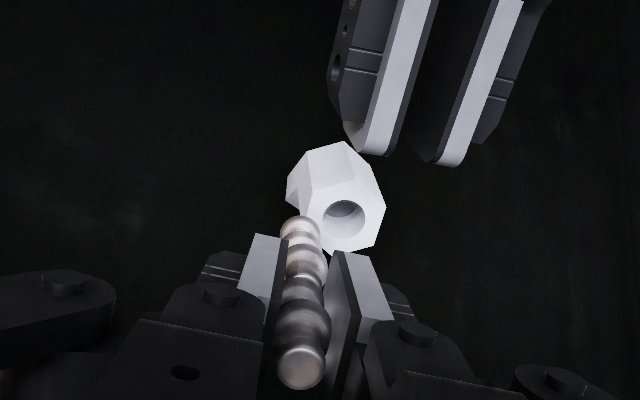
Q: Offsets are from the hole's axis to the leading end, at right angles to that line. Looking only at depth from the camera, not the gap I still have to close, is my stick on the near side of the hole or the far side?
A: It's on the far side.
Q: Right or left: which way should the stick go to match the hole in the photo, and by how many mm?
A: Right, 12.4 mm
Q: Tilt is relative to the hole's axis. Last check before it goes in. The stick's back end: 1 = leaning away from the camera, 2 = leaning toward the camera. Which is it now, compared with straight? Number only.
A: 2
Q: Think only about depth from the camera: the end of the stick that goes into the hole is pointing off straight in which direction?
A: Away from the camera
